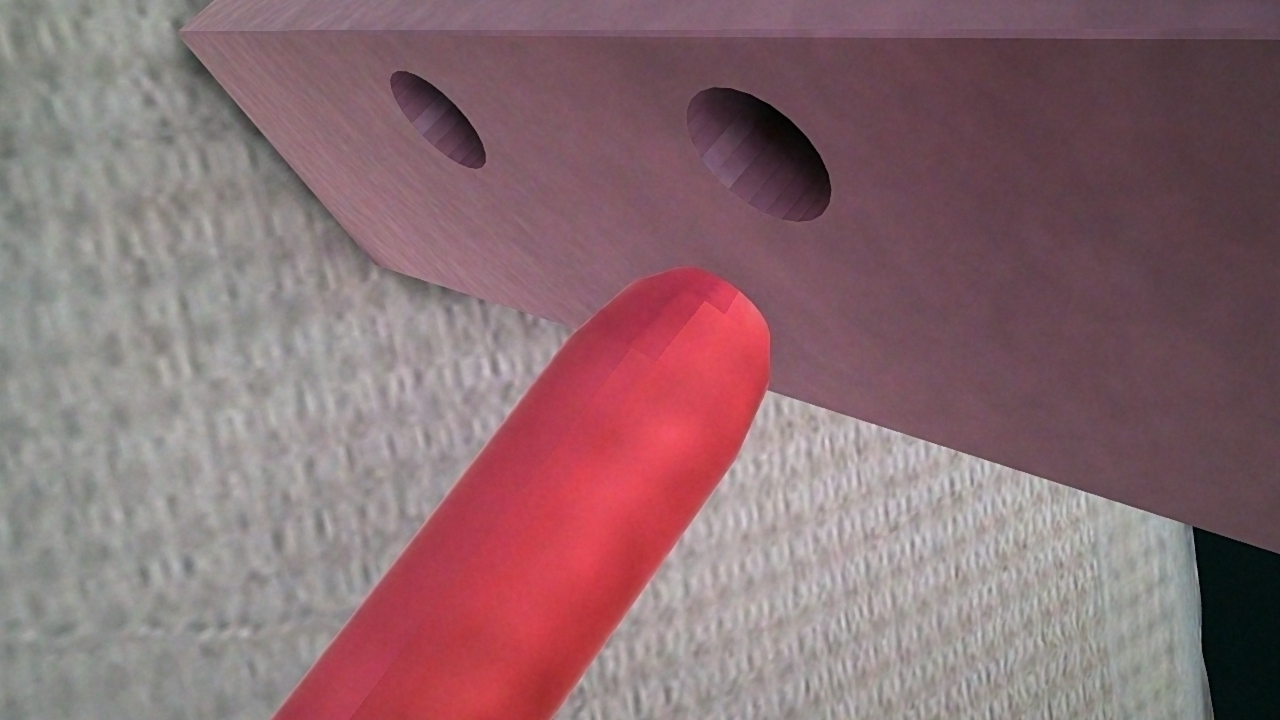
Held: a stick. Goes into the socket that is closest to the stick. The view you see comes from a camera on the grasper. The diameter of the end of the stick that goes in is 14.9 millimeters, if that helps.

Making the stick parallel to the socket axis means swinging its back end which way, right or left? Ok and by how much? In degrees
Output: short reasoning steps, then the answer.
Leading end at (718, 309)
30 mm back along its center line: (465, 639)
If it were straight, that would be at (457, 634)
The difference has a component of 9.1 px right
At about 15.3 px/mm, that's 9.1 / 15.3 = 0.6 mm
Its back end leans asin(0.6 / 30) = 1° that way, so its leading end points left
Final answer: left, 1 degree
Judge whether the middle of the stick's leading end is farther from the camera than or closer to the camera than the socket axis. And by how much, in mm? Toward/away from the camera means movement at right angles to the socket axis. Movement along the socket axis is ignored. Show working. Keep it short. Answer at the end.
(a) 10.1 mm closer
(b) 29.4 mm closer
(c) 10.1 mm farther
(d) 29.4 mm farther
Leading end at (718, 309), socket at (757, 157)
Gap along the axis ≈ 18.3 mm
Pushed straight in, it lands at (849, 147)
Its miss has a component of 66.6 px closer to the camera
Scale that way ≈ 6.57 px/mm
Offset = 66.6 / 6.57 = 10.1 mm
Final answer: a
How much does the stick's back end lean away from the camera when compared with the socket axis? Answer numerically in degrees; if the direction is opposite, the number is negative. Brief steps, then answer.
Leading end at (718, 309)
30 mm back along its center line: (465, 639)
If it were straight, that would be at (457, 634)
The difference has a component of 1.3 px closer to the camera
At about 0.92 px/mm, that's 1.3 / 0.92 = 1.4 mm
Its back end leans asin(1.4 / 30) = 3° that way, so its leading end points farther from the camera
Final answer: -3
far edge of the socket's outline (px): (731, 192)
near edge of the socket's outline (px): (787, 116)
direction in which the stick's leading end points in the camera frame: [0.57, -0.73, 0.37]
